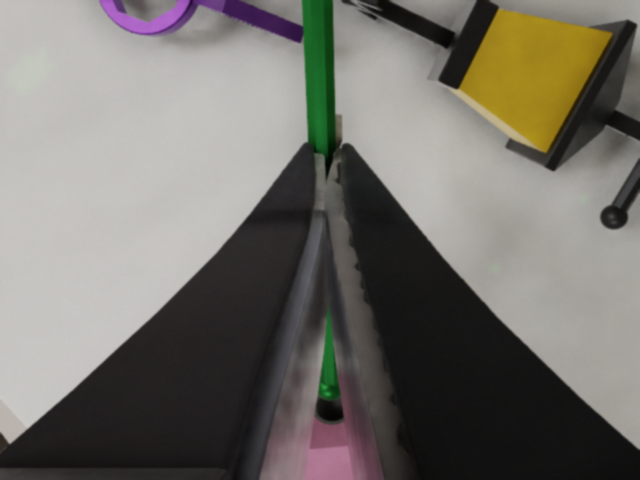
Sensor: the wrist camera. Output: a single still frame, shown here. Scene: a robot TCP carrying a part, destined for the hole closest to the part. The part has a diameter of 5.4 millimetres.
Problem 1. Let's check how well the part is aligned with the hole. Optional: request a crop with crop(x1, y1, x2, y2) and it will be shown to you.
crop(240, 280, 440, 480)
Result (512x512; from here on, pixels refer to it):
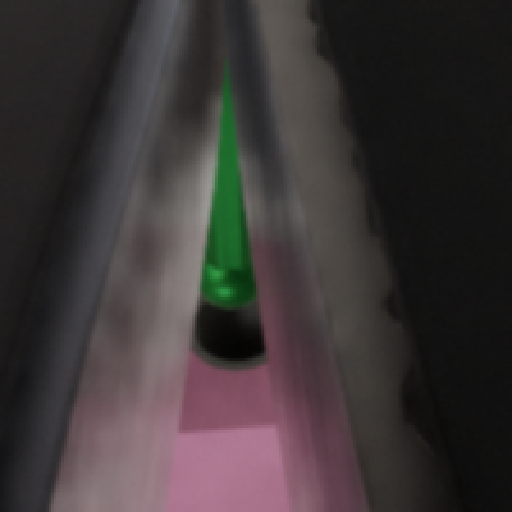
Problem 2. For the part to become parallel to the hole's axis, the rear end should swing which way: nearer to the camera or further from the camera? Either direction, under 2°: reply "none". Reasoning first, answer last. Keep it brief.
If it were straight, the part would be seen about 38° from end-on
It's seen about 48° from end-on
Its rear end leans 48 - 38 = 10° further from the camera, so its leading end points nearer to the camera
Answer: nearer
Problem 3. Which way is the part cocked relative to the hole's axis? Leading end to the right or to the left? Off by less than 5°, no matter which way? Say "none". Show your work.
Leading end at [231, 298]
10 mm back along its center line: [227, 186]
If it were straight, that would be at [227, 204]
The difference has a component of 1.1 px to the right
At about 14.69 px/mm, that's 1.1 / 14.69 = 0.1 mm
Its rear end leans asin(0.1 / 10) = 1° that way, so its leading end points to the left
Answer: none
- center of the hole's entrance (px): [236, 325]
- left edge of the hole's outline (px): [193, 327]
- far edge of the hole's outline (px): [234, 290]
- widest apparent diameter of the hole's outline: 85 px
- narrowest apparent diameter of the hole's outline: 70 px
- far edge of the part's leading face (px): [230, 275]
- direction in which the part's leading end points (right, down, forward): [0.03, 0.89, 0.46]
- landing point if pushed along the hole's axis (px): [234, 356]
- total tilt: 10°
